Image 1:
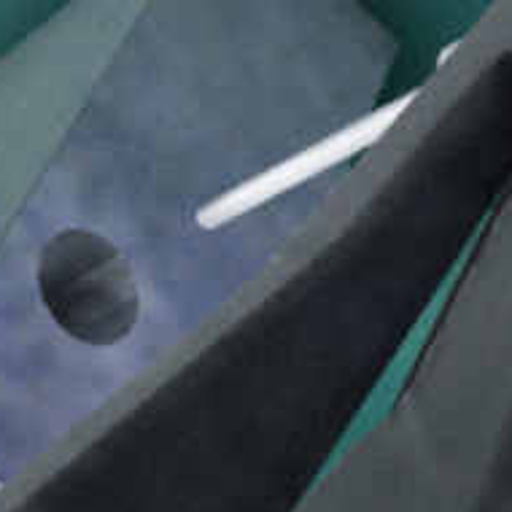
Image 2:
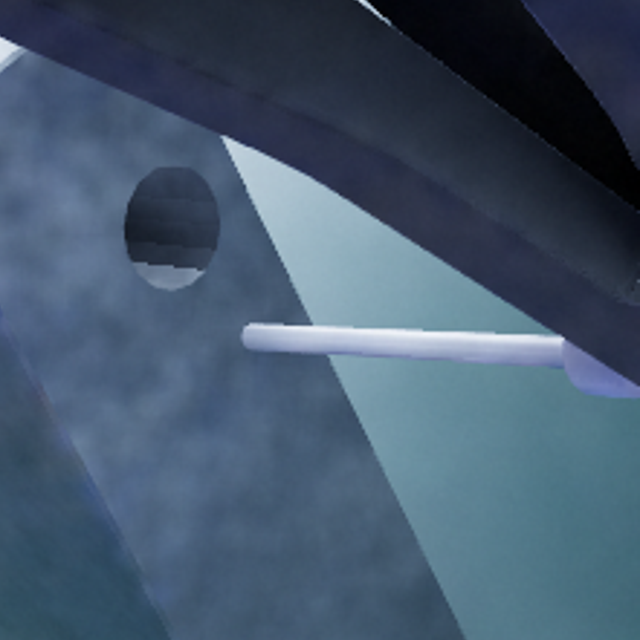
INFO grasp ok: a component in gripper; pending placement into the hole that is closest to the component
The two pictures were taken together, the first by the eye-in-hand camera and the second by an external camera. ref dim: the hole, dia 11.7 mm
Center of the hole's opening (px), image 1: (88, 286)
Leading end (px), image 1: (204, 219)
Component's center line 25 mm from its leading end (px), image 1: (371, 127)
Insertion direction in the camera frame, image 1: [-0.62, 0.49, 0.62]
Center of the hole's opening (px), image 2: (172, 227)
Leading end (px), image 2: (248, 336)
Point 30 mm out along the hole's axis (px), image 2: (432, 250)
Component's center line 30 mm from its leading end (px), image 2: (517, 352)
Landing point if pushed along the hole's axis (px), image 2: (182, 326)
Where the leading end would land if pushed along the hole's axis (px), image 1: (151, 252)
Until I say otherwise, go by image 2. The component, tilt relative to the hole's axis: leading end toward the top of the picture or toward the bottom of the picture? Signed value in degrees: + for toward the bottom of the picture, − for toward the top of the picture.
3.9
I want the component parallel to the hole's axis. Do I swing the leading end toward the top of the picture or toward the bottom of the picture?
Up
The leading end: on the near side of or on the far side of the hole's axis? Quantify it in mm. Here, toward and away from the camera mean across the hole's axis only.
Far side, 2.6 mm
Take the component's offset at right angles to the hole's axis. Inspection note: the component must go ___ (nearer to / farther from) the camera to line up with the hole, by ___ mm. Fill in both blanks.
Nearer to, 2.6 mm
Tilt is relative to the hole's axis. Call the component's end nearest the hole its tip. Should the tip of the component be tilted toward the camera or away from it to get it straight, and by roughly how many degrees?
Toward the camera, 3.8°
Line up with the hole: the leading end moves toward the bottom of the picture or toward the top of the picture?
Up
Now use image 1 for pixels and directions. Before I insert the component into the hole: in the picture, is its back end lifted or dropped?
Dropped
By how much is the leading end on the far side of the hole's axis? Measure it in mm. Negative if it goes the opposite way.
9.5
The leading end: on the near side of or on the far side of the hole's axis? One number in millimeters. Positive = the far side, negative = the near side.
9.5
